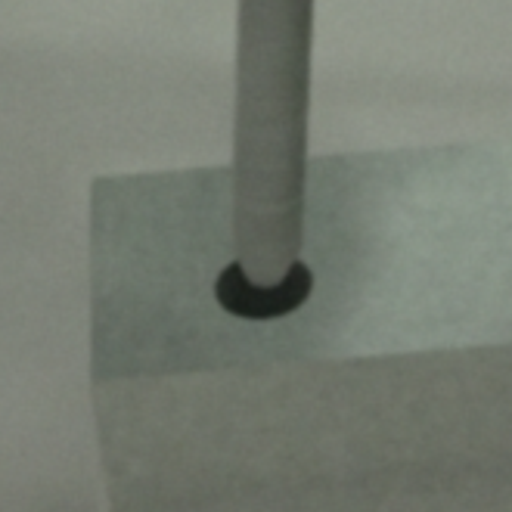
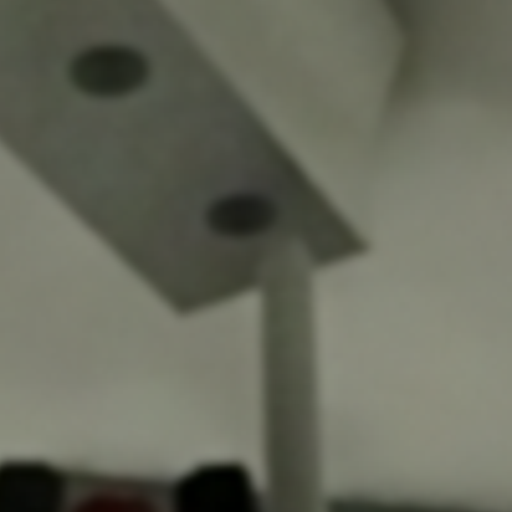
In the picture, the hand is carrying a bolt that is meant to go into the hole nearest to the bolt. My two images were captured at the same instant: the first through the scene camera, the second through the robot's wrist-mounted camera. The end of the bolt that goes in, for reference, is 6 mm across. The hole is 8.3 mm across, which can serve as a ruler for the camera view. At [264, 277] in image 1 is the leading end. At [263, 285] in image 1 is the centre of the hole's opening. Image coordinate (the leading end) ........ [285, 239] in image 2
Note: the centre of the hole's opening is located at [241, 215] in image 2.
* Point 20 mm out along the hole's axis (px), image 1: [237, 106]
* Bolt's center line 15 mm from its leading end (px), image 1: [270, 140]
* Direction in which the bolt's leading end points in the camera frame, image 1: [-0.03, 0.75, 0.66]
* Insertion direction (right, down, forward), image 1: [0.11, 0.75, 0.66]
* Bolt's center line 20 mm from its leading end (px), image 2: [290, 384]
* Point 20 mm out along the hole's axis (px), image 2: [255, 368]
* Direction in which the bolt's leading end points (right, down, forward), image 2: [0.00, -0.70, 0.72]
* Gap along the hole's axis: 6 mm
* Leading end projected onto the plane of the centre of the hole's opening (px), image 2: [280, 198]
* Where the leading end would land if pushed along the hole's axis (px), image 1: [272, 327]
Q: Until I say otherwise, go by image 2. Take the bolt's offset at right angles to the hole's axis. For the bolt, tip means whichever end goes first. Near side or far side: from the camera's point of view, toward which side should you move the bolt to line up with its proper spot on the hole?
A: Far side
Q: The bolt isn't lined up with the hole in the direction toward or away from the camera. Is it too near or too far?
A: Too near
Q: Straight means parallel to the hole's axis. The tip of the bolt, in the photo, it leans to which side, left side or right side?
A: right
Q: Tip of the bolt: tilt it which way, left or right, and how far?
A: 2.9° to the left
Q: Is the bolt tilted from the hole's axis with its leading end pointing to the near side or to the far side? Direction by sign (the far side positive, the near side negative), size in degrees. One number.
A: 7.2
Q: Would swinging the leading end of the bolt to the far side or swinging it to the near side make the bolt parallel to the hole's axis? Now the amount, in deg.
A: 7.2 deg to the near side
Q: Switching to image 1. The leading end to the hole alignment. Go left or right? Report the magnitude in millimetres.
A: 0 mm
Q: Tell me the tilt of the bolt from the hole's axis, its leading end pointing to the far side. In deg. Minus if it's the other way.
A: 0.8
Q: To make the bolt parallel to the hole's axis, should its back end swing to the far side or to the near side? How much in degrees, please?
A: 0.8 deg to the far side
